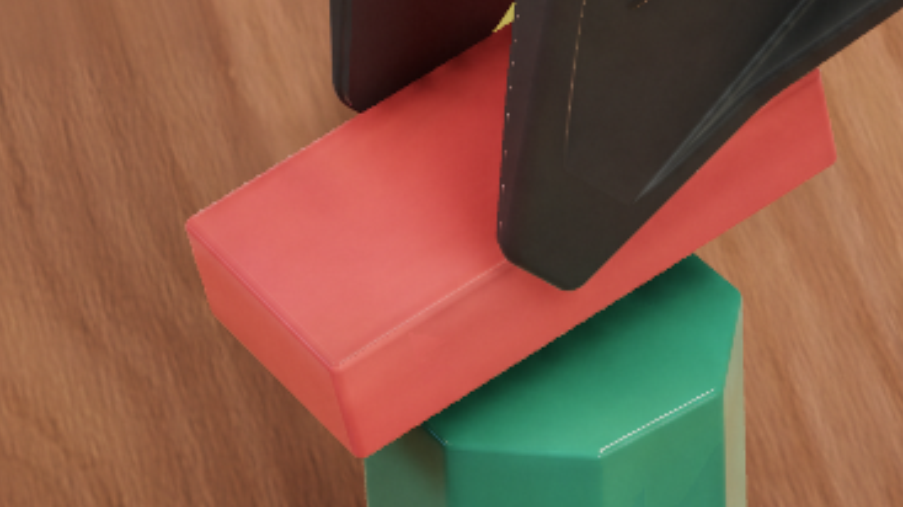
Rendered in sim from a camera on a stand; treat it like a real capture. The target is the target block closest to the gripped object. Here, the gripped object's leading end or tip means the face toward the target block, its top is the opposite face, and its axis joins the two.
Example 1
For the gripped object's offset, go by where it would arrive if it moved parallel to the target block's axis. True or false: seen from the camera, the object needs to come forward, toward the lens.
True
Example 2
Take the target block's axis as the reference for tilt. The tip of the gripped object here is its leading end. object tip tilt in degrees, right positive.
7
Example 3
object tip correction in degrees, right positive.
-7
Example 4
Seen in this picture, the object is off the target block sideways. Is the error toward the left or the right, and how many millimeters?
Toward the left, 2.2 mm
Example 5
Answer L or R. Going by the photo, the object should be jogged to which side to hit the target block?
R
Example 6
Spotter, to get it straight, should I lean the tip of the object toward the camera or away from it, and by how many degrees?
Toward the camera, 5°
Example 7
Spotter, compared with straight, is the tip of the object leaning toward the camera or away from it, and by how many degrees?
Away from the camera, 5°
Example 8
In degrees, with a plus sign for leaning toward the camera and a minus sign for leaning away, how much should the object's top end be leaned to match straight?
-5°
